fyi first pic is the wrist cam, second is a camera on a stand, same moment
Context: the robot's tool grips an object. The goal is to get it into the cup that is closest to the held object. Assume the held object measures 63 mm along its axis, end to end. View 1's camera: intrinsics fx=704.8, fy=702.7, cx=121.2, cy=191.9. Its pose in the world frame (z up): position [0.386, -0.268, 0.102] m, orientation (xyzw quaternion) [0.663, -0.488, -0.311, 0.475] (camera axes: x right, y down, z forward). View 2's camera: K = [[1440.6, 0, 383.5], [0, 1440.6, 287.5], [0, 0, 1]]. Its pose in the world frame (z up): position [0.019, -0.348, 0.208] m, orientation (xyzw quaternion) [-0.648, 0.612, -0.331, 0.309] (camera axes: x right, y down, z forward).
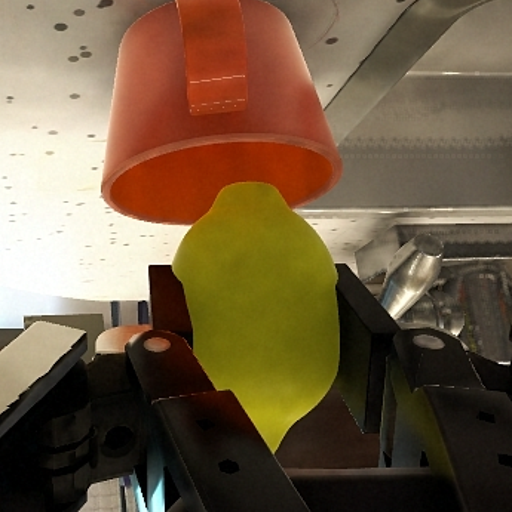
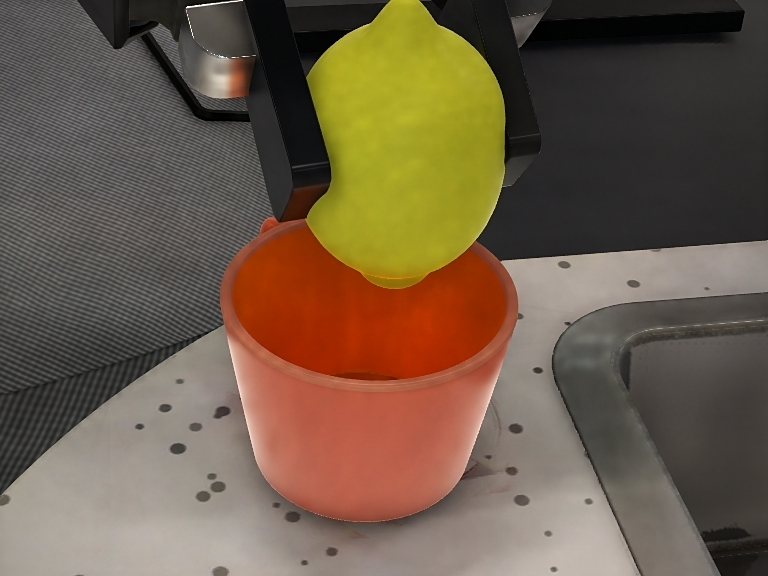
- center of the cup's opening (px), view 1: [220, 189]
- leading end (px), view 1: [248, 183]
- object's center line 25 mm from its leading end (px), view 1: [252, 288]
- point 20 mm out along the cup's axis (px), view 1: [228, 268]
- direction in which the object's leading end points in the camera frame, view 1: [0.01, -0.97, 0.26]
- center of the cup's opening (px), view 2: [369, 290]
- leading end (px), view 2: [394, 273]
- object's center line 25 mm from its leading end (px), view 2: [398, 173]
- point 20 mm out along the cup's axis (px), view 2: [374, 204]
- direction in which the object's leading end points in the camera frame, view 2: [-0.03, 0.73, 0.68]
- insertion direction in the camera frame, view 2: [-0.05, 0.81, 0.59]
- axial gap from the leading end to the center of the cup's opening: 0.4 mm
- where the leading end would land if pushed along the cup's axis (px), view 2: [394, 274]
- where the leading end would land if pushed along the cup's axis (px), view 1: [248, 182]

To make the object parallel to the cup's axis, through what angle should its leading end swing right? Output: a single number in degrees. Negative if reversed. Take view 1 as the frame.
-4.2

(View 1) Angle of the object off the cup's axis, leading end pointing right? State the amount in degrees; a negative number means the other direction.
4.2

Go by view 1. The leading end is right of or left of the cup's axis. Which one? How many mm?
6.8 mm right

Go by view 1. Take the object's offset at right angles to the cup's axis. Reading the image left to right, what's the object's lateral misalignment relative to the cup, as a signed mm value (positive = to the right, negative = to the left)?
+6.8 mm

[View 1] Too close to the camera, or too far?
Too close.

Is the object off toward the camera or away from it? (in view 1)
toward

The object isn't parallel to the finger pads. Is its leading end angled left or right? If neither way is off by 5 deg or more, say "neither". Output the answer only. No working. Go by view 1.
neither

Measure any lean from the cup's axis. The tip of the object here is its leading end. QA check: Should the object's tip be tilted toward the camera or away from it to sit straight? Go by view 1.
The tip should be tilted 5.4° away from the camera.

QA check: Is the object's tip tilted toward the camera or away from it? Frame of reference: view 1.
The tip is tilted 5.4° toward the camera.

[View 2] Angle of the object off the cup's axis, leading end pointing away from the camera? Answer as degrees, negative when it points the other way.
6.8
